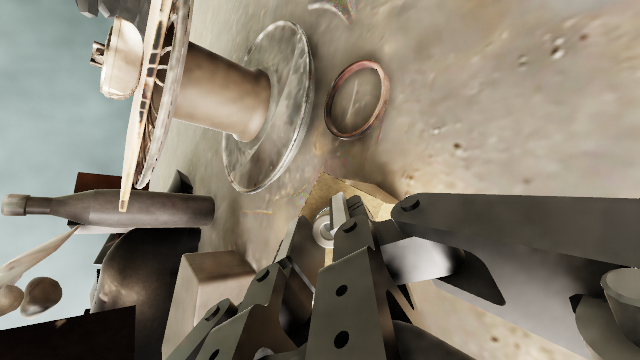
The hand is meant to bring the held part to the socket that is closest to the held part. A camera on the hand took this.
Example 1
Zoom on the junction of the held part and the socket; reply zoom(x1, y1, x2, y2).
zoom(280, 180, 380, 280)
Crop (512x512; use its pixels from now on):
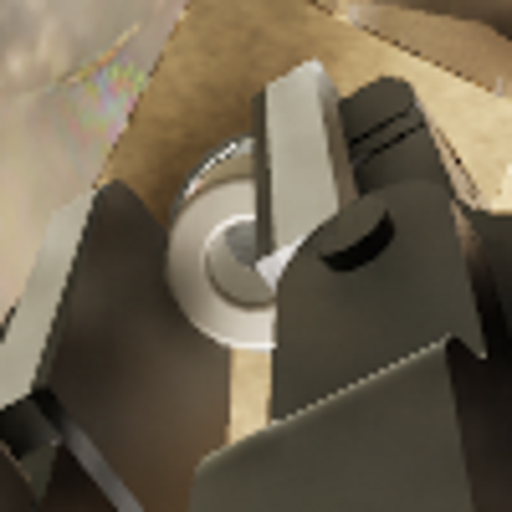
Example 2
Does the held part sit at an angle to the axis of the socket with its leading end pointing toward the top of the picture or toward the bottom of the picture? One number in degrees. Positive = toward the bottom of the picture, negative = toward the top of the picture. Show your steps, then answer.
Leading end at [263, 232]
10 mm back along its center line: [251, 261]
If it were straight, that would be at [262, 238]
The difference has a component of 24.1 px toward the bottom of the picture
At about 10.86 px/mm, that's 24.1 / 10.86 = 2.2 mm
Its tail end leans asin(2.2 / 10) = 13° that way, so its leading end points toward the top of the picture
=> -13
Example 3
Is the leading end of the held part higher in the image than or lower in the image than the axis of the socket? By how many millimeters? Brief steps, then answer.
Leading end at [263, 232], socket at [278, 239]
Gap along the axis ≈ 4.9 mm
Pushed straight in, it lands at [263, 229]
Its miss has a component of 9.8 px toward the top of the picture
Scale that way ≈ 9.58 px/mm
Offset = 9.8 / 9.58 = 1.0 mm
=> Higher, 1.0 mm
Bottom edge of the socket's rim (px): [278, 345]
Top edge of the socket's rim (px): [277, 135]
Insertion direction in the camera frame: [0.06, 0.14, 0.99]
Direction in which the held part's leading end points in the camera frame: [0.16, -0.09, 0.98]
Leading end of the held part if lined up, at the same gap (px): [278, 242]
